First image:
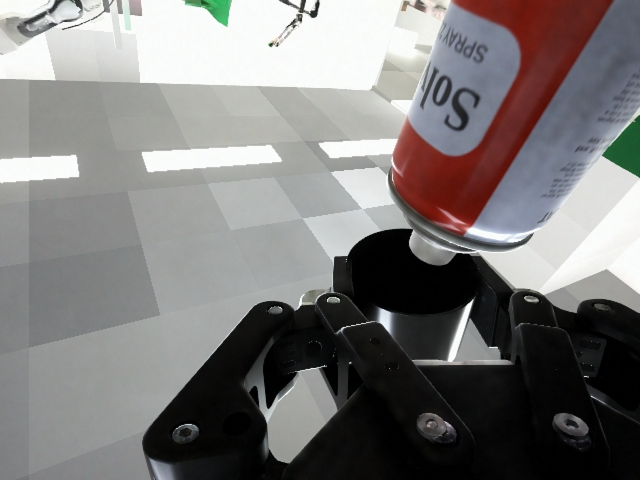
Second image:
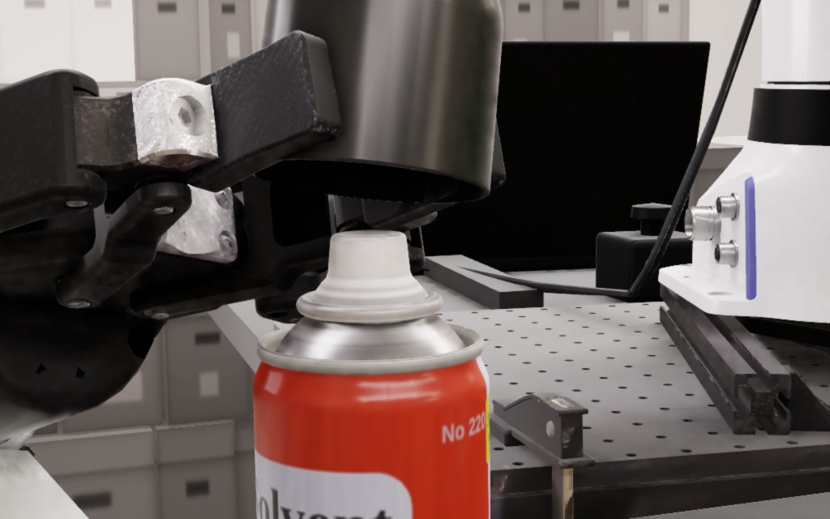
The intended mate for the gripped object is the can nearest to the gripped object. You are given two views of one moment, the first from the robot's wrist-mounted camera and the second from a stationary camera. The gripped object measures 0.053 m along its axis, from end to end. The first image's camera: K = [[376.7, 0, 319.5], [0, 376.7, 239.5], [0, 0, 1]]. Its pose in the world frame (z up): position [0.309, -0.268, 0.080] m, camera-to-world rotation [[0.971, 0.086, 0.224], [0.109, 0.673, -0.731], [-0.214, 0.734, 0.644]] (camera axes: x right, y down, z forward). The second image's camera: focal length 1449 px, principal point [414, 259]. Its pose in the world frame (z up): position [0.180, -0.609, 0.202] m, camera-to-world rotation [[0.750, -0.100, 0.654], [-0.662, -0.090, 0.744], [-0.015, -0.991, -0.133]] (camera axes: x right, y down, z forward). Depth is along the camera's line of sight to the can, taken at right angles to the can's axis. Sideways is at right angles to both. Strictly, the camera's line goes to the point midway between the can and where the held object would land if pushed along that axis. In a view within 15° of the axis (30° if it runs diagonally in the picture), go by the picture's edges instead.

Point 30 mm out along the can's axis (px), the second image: [365, 96]

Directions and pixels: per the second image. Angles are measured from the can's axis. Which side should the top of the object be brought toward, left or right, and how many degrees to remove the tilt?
Left, 7°

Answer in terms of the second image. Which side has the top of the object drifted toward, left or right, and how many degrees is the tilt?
Right, 7°
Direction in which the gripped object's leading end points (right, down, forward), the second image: [-0.10, 0.99, -0.10]
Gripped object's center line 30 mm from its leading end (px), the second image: [382, 47]
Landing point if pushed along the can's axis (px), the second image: [369, 235]

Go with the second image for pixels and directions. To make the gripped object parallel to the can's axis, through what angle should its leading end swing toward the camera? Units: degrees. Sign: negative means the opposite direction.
-13

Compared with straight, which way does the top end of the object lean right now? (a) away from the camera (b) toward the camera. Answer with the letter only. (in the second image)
a
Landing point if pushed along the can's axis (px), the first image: [422, 245]

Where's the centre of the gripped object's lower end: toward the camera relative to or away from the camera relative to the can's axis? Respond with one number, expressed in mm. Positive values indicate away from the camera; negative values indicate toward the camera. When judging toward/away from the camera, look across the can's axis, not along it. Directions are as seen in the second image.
-3.4

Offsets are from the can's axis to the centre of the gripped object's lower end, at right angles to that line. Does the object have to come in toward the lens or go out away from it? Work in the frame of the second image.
out
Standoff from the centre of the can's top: 11.4 mm
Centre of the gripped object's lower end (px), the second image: [368, 182]
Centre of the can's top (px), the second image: [368, 233]
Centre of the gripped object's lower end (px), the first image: [411, 266]
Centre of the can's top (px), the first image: [429, 250]
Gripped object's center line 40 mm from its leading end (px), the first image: [401, 330]
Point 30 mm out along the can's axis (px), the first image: [401, 300]
